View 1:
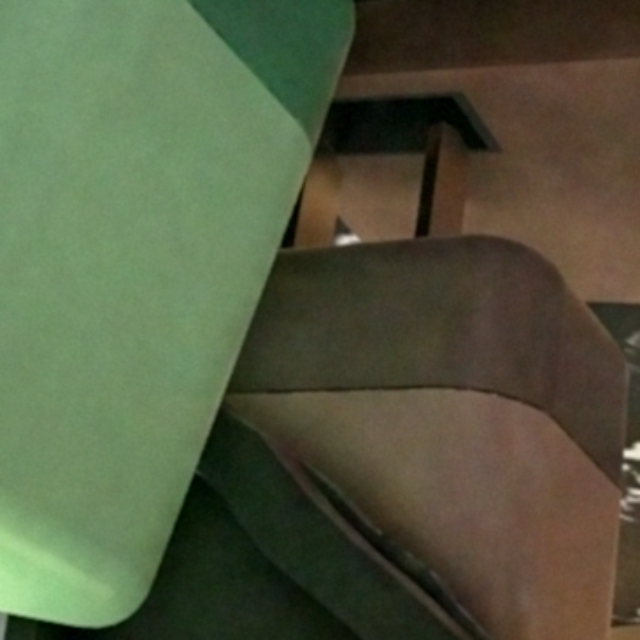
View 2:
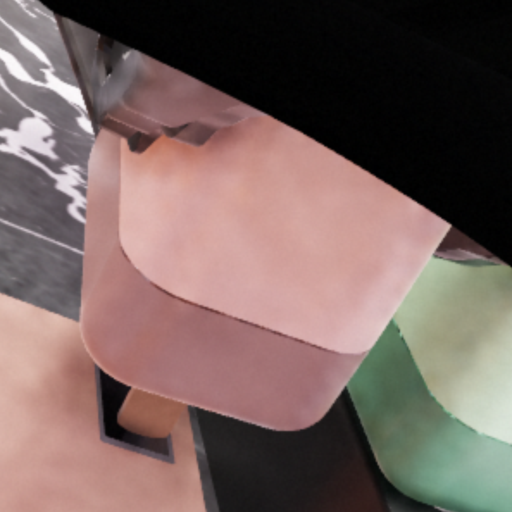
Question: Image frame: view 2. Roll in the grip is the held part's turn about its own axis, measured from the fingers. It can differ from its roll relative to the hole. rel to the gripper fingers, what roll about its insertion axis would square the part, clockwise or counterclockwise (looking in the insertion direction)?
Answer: counterclockwise
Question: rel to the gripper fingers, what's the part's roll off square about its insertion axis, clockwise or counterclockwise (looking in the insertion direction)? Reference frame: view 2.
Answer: clockwise
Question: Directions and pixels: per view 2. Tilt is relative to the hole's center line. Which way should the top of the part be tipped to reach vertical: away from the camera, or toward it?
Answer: away
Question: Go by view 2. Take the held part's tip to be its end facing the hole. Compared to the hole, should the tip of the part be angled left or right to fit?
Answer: Left.
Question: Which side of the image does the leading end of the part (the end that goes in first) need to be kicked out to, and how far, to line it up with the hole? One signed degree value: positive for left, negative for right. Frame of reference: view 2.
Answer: 2°
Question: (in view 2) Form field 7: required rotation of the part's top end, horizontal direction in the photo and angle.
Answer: Right, 2°
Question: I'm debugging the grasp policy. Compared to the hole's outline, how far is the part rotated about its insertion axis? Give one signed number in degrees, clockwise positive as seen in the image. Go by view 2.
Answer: 2°
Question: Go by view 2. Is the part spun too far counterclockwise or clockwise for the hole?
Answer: Clockwise
